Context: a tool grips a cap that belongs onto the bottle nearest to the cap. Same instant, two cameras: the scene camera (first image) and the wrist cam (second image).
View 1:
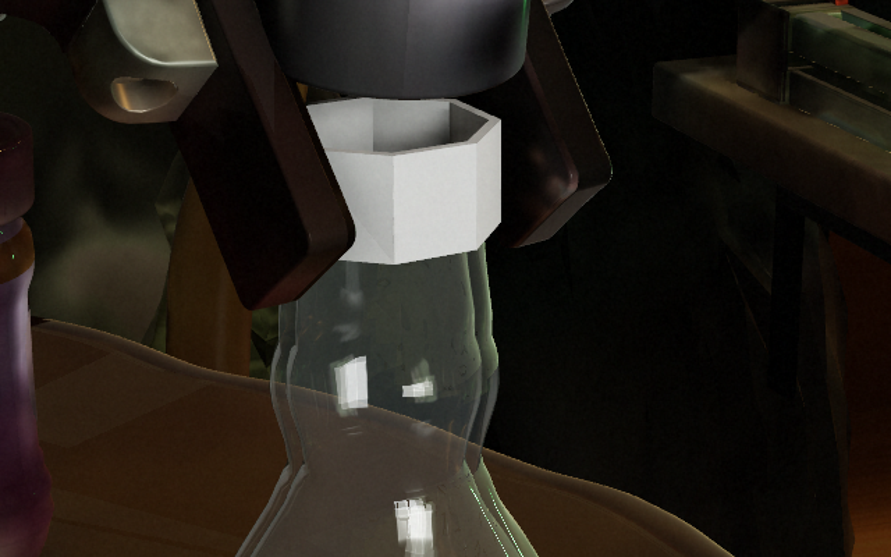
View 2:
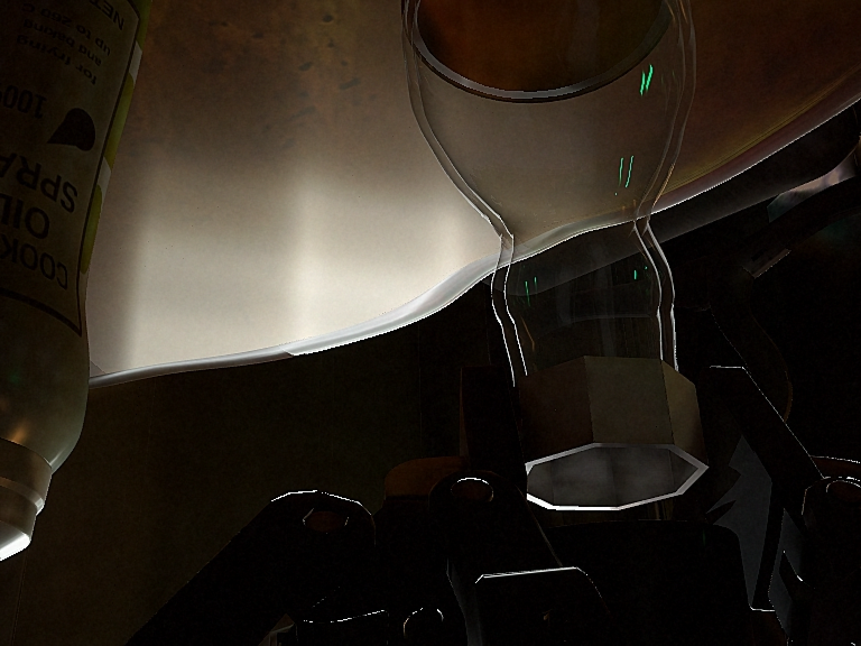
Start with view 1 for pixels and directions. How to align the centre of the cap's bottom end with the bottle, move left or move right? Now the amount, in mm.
0.7 mm left
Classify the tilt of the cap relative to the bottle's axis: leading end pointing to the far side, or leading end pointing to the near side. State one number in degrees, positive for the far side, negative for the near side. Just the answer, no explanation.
6.4
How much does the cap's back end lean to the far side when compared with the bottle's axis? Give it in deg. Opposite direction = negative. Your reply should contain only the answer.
-6.4
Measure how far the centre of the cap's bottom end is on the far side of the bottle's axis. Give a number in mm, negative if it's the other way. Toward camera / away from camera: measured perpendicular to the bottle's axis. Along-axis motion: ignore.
-0.3
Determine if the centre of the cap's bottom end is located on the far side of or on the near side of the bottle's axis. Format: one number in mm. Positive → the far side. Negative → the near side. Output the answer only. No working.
-0.3
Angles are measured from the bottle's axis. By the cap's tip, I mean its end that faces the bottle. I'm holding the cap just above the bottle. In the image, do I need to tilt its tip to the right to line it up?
Yes
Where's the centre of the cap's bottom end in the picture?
(386, 51)
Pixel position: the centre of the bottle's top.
(381, 123)
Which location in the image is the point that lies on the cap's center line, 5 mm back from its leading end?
(388, 13)
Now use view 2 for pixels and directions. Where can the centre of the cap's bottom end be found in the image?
(616, 540)
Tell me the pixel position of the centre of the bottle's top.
(607, 479)
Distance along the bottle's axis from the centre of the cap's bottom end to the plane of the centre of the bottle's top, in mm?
9.4 mm
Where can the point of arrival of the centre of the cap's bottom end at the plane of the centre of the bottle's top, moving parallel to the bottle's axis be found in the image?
(609, 480)
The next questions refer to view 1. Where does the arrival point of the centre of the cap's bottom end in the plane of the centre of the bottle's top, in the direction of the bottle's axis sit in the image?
(387, 123)
